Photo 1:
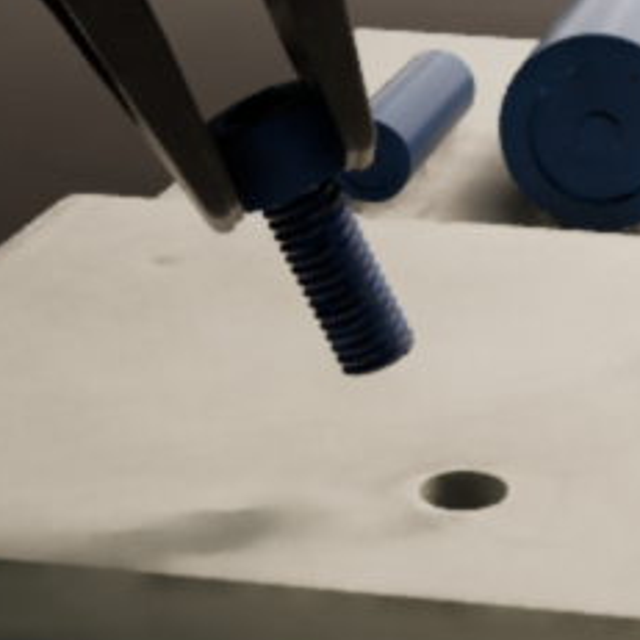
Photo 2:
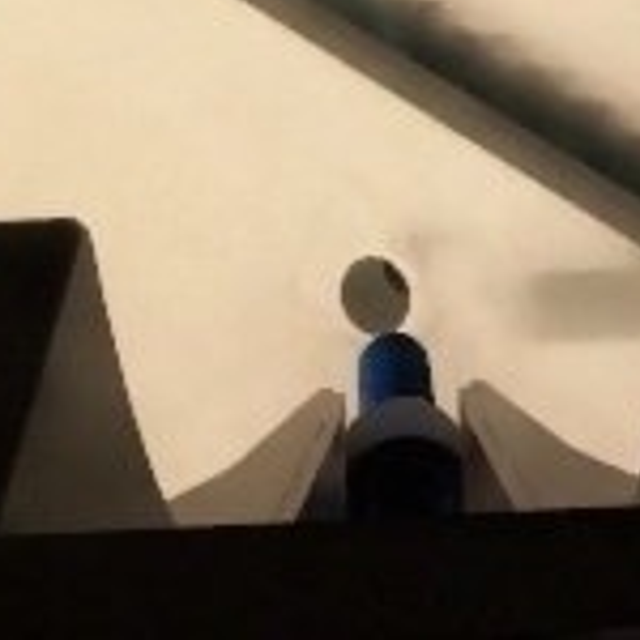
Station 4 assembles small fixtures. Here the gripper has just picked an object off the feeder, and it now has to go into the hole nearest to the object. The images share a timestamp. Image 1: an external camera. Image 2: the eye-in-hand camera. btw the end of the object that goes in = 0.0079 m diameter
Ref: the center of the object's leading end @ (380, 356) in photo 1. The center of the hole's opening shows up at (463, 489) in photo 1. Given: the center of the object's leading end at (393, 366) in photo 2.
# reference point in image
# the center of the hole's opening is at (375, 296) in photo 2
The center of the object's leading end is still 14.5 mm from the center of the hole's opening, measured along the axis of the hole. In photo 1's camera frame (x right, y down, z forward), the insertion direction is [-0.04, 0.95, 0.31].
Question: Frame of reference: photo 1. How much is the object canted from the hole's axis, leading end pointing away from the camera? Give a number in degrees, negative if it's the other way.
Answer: 1
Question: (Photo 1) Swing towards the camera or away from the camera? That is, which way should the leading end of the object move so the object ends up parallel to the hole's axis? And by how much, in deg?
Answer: 1° towards
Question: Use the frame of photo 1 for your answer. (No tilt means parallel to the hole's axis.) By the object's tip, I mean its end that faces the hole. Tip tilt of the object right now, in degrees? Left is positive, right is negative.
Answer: -24°
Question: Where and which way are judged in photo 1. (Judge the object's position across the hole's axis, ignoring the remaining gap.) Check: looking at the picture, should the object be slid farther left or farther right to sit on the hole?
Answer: Farther right
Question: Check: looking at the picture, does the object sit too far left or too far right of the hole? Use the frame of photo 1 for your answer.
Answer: Too far left
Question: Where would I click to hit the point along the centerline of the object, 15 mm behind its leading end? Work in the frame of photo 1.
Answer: (314, 225)
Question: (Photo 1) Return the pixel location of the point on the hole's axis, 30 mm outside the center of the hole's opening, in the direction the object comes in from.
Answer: (465, 207)
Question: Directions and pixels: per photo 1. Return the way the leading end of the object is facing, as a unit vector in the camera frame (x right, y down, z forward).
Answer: [0.37, 0.86, 0.36]
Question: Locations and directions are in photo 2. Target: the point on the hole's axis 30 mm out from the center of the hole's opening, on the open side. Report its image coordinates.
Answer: (263, 388)
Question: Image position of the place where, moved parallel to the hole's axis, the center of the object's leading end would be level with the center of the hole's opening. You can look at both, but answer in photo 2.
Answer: (438, 323)
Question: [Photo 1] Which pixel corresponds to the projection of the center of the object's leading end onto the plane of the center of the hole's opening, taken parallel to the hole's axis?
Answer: (380, 489)
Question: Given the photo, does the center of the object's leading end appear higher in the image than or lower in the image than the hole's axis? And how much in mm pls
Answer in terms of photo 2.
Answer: 2.2 mm lower
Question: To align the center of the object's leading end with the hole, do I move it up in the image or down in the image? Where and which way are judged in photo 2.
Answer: Up
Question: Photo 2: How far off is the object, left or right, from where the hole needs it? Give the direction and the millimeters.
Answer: 8.0 mm right
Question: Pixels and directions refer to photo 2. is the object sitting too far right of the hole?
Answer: yes
